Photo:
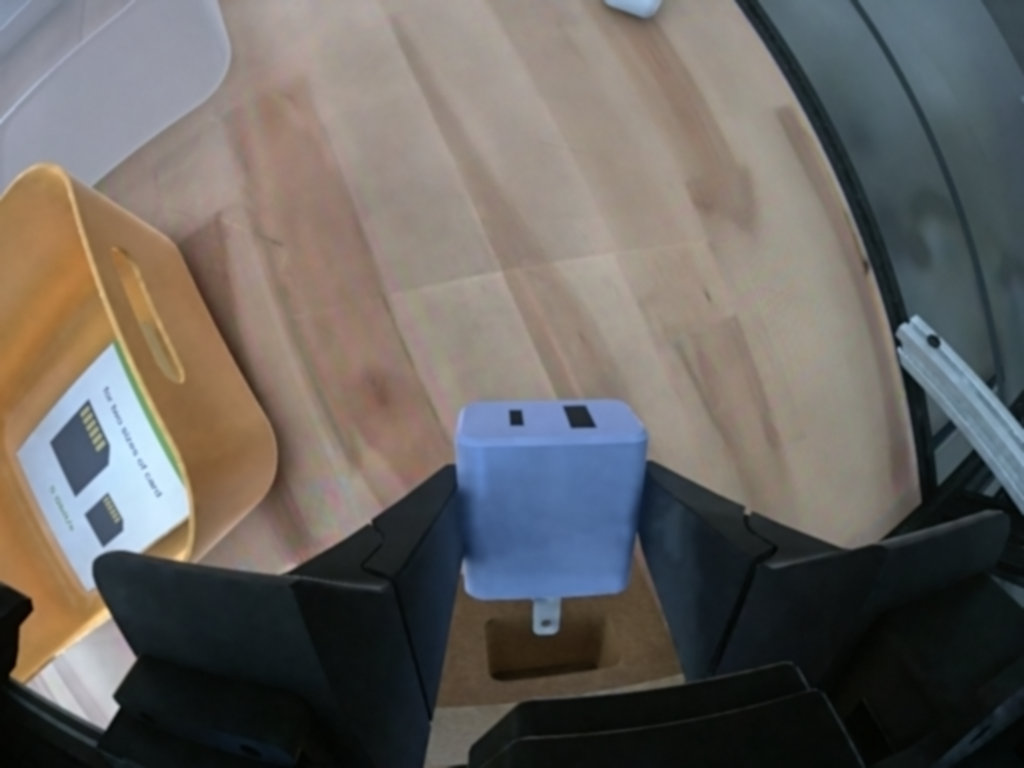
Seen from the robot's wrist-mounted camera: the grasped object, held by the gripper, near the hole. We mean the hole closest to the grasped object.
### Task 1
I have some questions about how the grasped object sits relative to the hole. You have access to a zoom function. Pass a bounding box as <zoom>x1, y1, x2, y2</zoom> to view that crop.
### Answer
<zoom>350, 358, 760, 768</zoom>
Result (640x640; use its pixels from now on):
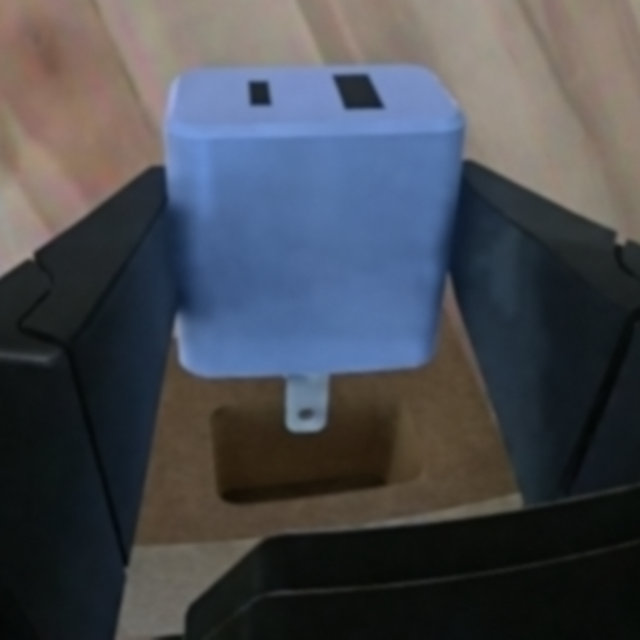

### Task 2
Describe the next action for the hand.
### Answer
Tilt the grasped object's rear end 7° nearer to the camera, pivoting on its leading end. Twist it 4° anticlockwise, as seen from its rear end. Move the grasped object 2.6 mm to the right and 5.7 mm further from the camera. Then slide it straight in.

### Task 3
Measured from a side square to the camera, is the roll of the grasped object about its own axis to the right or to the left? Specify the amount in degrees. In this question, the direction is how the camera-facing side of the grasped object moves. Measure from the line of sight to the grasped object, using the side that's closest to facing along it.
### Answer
right, 6°

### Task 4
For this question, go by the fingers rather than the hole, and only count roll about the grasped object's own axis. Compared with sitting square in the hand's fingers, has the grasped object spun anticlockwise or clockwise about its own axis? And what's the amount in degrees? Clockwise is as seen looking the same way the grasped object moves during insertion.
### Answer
anticlockwise, 1°
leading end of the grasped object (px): (302, 401)
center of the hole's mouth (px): (314, 443)
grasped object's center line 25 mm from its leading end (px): (306, 285)
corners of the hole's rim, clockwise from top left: (206, 406), (399, 384), (431, 478), (215, 507)
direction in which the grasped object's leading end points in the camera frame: [0.01, 0.95, 0.30]
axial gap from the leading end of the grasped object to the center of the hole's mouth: 20.9 mm
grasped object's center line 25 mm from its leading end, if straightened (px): (306, 298)
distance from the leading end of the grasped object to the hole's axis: 6.3 mm
